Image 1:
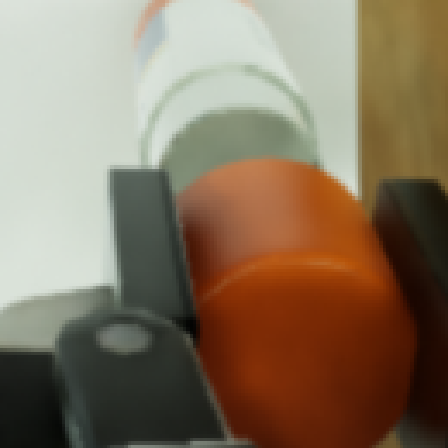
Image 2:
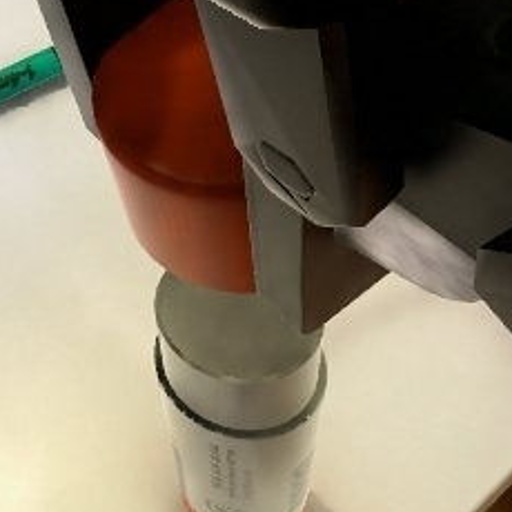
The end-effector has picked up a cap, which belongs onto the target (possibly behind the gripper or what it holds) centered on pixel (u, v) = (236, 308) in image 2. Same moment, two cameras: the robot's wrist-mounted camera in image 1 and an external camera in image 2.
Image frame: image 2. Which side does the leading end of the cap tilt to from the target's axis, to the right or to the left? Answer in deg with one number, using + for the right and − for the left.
+3
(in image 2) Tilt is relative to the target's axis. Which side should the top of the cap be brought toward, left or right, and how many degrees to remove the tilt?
Right, 3°
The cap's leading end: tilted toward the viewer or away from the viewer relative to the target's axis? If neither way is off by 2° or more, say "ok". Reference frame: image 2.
Away
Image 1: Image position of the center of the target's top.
(240, 188)
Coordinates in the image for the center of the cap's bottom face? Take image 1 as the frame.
(261, 264)
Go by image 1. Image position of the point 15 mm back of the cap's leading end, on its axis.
(279, 325)
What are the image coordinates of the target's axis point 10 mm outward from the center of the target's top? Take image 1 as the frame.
(246, 210)
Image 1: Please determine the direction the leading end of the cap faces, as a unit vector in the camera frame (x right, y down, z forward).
[-0.06, -0.40, 0.92]
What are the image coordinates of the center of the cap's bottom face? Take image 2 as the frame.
(235, 192)
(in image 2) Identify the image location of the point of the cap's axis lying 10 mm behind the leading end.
(230, 152)
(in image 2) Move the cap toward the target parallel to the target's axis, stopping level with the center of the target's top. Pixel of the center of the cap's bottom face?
(237, 305)
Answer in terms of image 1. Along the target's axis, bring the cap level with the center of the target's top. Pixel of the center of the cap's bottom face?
(239, 184)
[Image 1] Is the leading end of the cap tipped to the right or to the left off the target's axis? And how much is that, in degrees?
0°
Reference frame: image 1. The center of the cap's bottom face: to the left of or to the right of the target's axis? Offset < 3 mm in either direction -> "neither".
neither
